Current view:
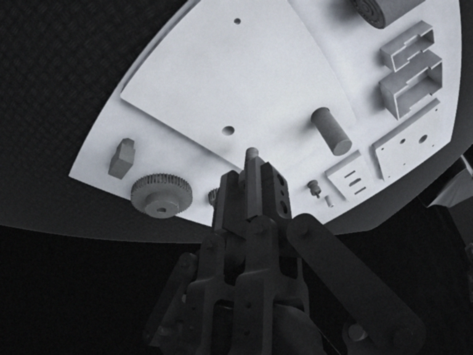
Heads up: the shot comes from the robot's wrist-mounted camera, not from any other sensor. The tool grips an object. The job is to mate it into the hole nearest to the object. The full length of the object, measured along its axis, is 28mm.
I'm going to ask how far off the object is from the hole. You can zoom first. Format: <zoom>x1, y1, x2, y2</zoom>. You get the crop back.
<zoom>210, 80, 310, 180</zoom>
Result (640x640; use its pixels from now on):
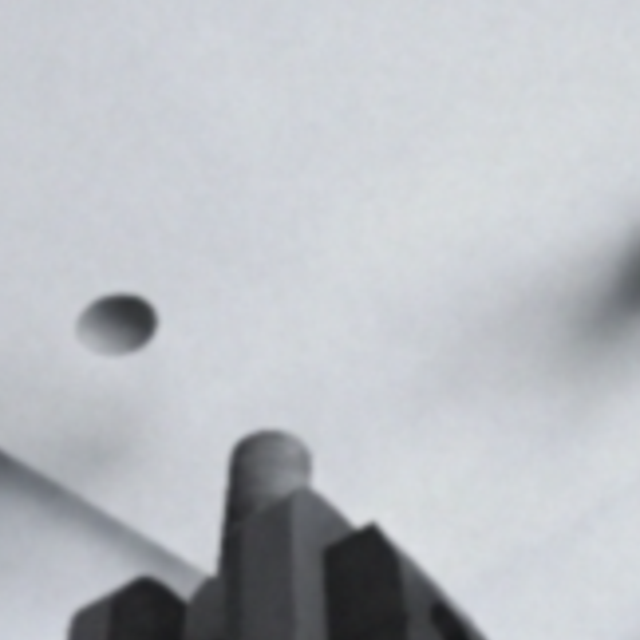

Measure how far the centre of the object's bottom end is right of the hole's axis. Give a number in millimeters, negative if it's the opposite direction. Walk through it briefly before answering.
Leading end at (271,459), hole at (116,327)
Gap along the axis ≈ 25.3 mm
Pushed straight in, it lands at (215,297)
Its miss has a component of 103.5 px right
Scale that way ≈ 9.13 px/mm
Offset = 103.5 / 9.13 = 11.3 mm
Answer: 11.3

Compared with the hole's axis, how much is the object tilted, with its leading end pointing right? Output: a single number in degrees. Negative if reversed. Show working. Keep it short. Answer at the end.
Leading end at (271,459)
10 mm back along its center line: (264,532)
If it were straight, that would be at (297,535)
The difference has a component of 30.2 px left
At about 10.73 px/mm, that's 30.2 / 10.73 = 2.8 mm
Its rear end leans asin(2.8 / 10) = 16° that way, so its leading end points right
Answer: 16
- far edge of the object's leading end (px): (277,488)
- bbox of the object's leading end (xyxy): [231, 429, 311, 488]
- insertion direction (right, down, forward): [-0.19, -0.78, 0.60]
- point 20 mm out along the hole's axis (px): (150,454)
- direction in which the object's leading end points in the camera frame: [0.11, -0.76, 0.64]
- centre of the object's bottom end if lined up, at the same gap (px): (160,492)
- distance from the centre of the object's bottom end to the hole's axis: 11.3 mm
